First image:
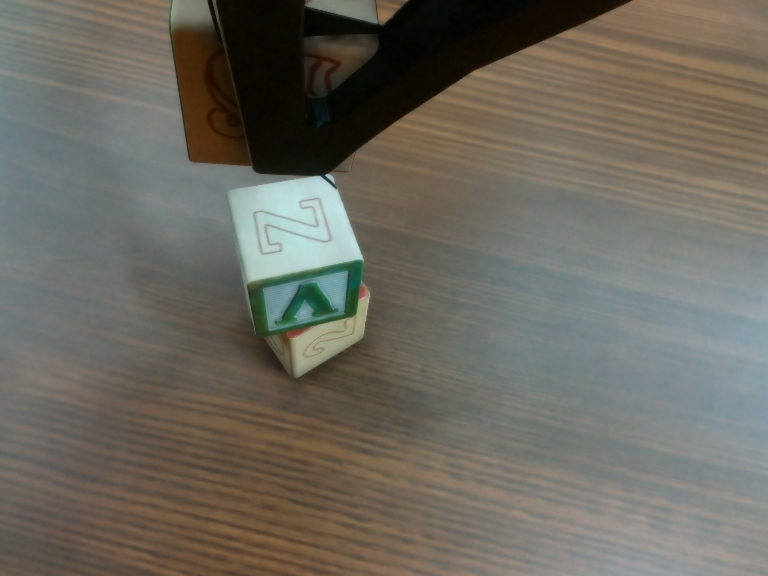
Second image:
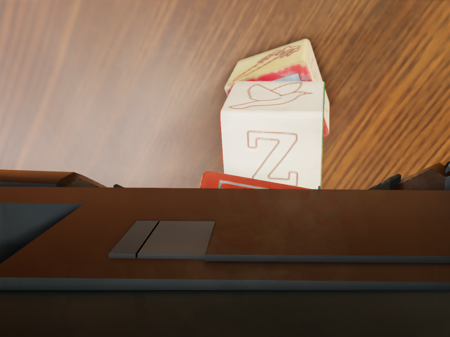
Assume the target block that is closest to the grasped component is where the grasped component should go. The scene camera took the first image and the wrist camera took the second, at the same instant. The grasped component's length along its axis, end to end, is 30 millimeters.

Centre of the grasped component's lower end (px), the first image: [272, 112]
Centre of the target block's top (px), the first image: [292, 223]
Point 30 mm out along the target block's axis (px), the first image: [288, 133]
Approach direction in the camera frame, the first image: [-0.11, 0.54, 0.84]
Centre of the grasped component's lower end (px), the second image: [254, 234]
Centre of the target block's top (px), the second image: [271, 158]
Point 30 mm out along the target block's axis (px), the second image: [259, 211]
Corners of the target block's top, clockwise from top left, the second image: [218, 112], [324, 113], [321, 201], [224, 197]
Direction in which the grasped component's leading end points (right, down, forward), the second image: [0.06, -0.41, 0.91]
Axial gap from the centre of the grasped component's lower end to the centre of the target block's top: 35.7 mm
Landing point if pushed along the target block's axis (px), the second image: [269, 166]
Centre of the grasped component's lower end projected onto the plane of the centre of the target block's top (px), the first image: [280, 224]

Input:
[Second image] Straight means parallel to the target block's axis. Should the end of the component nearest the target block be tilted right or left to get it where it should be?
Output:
right

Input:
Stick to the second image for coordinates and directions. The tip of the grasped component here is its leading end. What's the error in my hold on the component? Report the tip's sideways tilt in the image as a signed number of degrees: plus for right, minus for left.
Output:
-6.2°

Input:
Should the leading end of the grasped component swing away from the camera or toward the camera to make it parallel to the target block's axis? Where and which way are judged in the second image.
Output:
Toward

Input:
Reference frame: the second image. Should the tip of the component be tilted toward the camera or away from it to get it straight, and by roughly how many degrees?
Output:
Toward the camera, 5.4°

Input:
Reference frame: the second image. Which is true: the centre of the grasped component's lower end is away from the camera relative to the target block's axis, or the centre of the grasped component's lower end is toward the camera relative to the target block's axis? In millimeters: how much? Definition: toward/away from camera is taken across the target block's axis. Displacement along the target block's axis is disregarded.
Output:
Away, 3.0 mm

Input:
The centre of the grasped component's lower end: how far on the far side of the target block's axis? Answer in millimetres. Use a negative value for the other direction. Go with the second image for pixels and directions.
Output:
3.0

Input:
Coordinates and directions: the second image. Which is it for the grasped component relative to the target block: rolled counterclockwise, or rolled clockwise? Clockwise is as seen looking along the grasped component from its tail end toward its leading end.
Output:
Clockwise

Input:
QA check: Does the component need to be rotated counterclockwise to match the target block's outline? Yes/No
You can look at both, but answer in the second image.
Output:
Yes

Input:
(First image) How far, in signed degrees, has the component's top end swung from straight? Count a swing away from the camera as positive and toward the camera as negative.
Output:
-6.4°

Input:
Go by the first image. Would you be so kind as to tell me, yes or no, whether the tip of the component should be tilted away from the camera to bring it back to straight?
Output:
No
